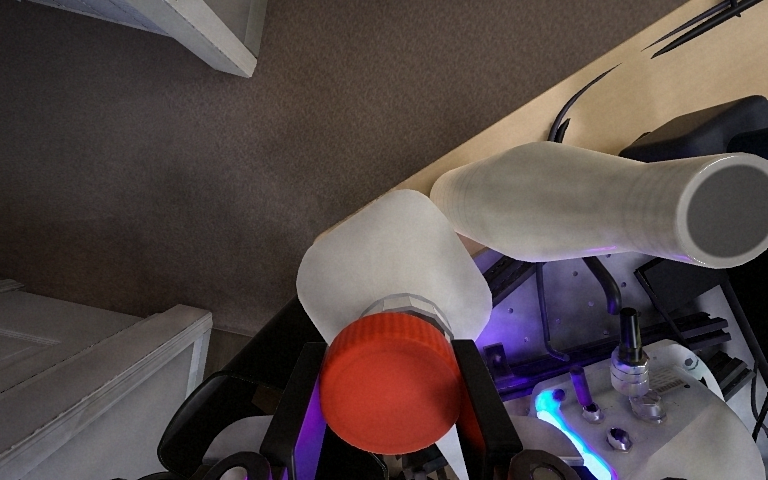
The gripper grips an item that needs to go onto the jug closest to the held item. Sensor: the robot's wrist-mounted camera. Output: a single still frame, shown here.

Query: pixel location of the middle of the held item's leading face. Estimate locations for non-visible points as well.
(390, 367)
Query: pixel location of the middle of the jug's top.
(405, 356)
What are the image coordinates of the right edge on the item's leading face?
(455, 362)
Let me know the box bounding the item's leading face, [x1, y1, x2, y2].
[326, 310, 454, 418]
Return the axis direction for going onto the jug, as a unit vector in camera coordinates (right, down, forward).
[-0.01, -0.14, 0.99]
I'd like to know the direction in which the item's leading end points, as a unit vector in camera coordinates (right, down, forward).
[0.01, -0.27, 0.96]
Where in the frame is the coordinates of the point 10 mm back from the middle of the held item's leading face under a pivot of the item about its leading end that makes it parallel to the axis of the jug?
(391, 388)
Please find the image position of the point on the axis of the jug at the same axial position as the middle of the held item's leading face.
(406, 366)
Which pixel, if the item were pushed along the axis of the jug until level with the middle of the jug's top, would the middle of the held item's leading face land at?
(389, 357)
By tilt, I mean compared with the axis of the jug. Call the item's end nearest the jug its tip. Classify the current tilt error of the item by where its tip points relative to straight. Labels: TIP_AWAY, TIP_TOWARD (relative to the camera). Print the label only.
TIP_TOWARD
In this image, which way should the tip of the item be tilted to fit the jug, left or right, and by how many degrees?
Left, 2.2 degrees
